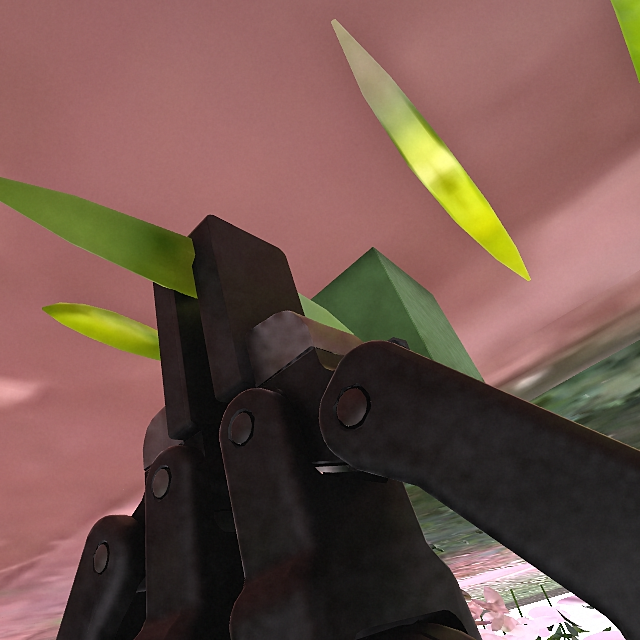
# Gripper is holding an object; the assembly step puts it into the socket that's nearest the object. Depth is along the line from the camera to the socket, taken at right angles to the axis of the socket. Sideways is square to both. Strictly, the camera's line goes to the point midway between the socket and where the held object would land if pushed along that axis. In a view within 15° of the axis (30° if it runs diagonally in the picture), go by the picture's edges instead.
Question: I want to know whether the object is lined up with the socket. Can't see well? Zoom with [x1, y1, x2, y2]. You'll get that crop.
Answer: [280, 270, 450, 440]
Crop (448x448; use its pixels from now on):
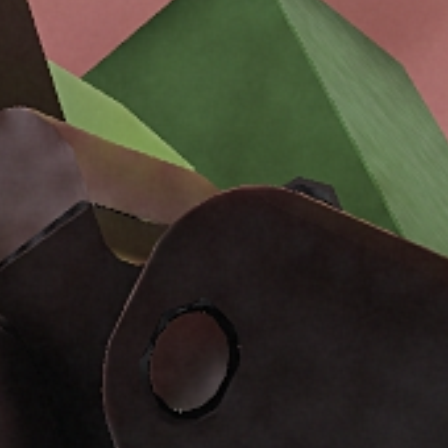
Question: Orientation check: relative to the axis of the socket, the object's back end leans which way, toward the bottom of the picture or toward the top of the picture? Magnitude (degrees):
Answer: 4° down
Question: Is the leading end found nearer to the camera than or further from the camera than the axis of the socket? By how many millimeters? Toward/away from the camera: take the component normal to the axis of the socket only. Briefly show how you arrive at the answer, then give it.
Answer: Leading end at (192, 173), socket at (295, 229)
Gap along the axis ≈ 18.5 mm
Pushed straight in, it lands at (285, 224)
Its miss has a component of 11.6 px further from the camera
Scale that way ≈ 6.74 px/mm
Offset = 11.6 / 6.74 = 1.7 mm
Final answer: 1.7 mm further
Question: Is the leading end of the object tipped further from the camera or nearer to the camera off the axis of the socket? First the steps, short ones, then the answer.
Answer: If it were straight, the object would be seen about 43° from end-on
It's seen about 38° from end-on
Its back end leans 43 - 38 = 5° nearer to the camera, so its leading end points further from the camera
Final answer: Further
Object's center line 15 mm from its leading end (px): (107, 138)
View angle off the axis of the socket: 38°
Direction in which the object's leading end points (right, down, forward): [0.62, 0.26, 0.74]
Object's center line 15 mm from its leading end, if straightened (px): (104, 124)
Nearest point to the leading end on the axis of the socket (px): (202, 178)
